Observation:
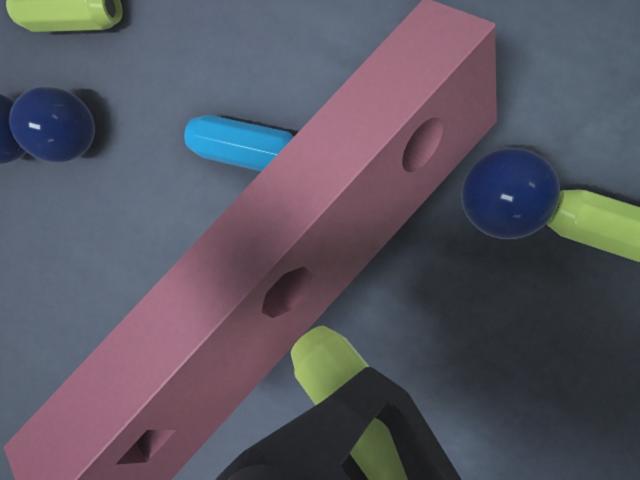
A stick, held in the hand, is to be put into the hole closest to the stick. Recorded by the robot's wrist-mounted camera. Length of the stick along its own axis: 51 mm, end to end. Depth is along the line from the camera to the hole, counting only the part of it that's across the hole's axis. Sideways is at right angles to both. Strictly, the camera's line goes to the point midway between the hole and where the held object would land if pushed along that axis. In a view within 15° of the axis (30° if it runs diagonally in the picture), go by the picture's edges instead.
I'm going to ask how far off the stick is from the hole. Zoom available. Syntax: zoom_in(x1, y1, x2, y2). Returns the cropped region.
zoom_in(200, 180, 500, 480)
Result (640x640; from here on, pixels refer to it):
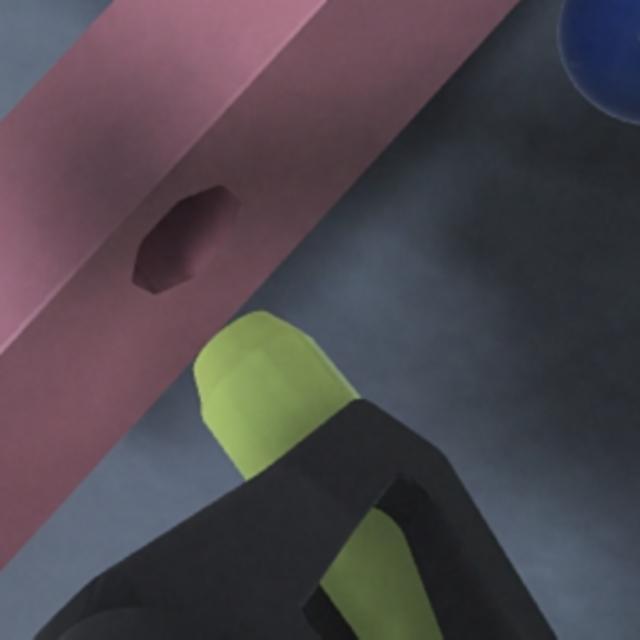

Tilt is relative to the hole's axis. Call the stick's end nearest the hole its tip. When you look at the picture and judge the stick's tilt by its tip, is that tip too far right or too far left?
The tip is too far right.

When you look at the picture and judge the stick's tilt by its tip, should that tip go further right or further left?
The tip should go further left.

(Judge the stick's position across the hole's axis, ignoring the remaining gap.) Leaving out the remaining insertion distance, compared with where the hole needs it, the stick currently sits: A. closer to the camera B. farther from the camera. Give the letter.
B

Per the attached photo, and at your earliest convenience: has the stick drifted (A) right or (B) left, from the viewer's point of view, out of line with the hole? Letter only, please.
B

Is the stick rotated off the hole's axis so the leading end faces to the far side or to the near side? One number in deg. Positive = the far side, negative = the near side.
-3

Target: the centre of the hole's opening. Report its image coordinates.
[187, 240]

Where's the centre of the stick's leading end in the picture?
[231, 342]

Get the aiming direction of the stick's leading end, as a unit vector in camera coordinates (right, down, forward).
[-0.59, -0.64, 0.49]

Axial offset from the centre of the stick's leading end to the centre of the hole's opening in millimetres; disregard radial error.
12 mm

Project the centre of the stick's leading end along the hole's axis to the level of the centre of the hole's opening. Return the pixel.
[179, 286]

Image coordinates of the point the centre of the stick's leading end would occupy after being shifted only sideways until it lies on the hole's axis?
[242, 296]

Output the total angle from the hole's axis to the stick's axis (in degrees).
6 deg

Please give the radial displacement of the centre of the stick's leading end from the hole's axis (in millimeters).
10 mm
